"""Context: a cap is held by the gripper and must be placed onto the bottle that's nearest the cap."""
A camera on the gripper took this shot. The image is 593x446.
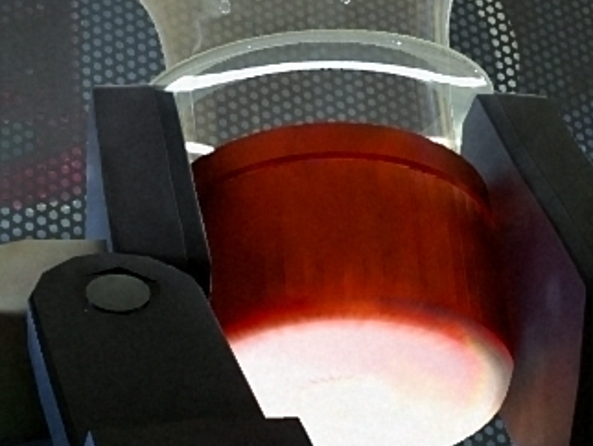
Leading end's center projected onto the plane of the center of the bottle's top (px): (312, 127)
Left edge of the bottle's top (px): (131, 142)
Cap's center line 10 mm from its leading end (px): (331, 322)

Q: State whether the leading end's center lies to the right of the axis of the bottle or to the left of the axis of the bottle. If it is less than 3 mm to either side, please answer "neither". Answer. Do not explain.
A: neither
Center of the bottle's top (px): (312, 129)
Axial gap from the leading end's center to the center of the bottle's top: 8.9 mm
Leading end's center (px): (321, 221)
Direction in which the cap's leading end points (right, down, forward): [0.02, -0.73, 0.68]
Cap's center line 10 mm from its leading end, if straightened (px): (331, 331)

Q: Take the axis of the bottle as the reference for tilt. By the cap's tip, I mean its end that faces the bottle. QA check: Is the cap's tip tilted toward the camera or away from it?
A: The tip is tilted 11° away from the camera.

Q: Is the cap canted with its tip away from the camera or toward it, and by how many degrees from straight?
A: Tip away from the camera, 11°
